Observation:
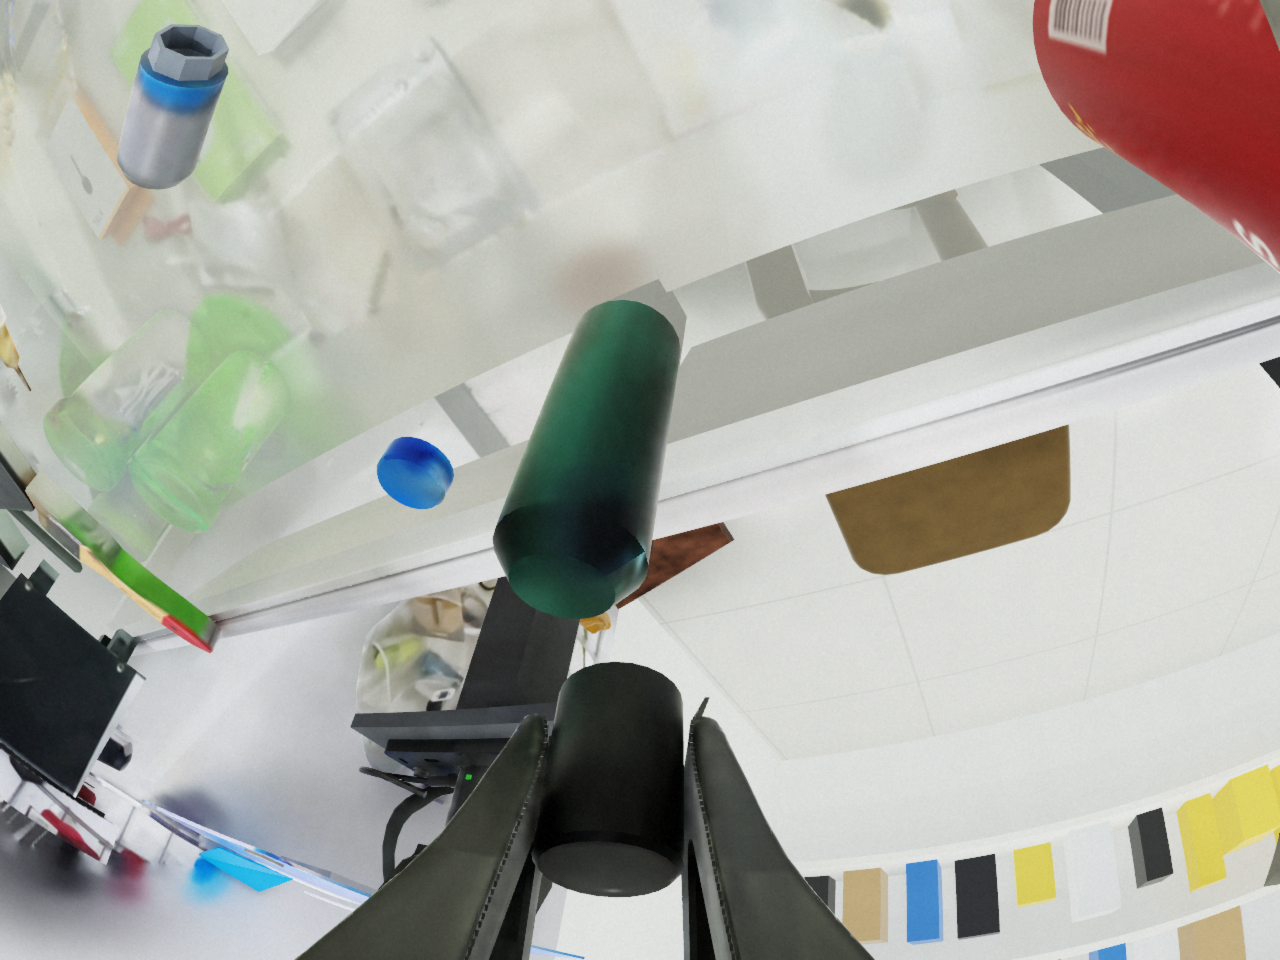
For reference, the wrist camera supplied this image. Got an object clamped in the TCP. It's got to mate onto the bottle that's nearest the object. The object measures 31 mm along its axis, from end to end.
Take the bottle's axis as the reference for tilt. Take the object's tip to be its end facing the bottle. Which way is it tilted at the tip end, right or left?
left

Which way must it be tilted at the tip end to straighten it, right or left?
right

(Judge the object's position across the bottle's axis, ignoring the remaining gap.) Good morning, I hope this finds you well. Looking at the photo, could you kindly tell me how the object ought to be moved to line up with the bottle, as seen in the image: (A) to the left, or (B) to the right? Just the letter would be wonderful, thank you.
A

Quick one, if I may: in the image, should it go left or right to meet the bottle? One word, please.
left

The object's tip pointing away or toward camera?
away

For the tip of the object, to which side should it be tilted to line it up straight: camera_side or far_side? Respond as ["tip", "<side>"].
["tip", "camera_side"]

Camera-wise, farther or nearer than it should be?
Farther

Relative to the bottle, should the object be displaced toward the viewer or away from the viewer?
Toward the viewer

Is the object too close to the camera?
No.
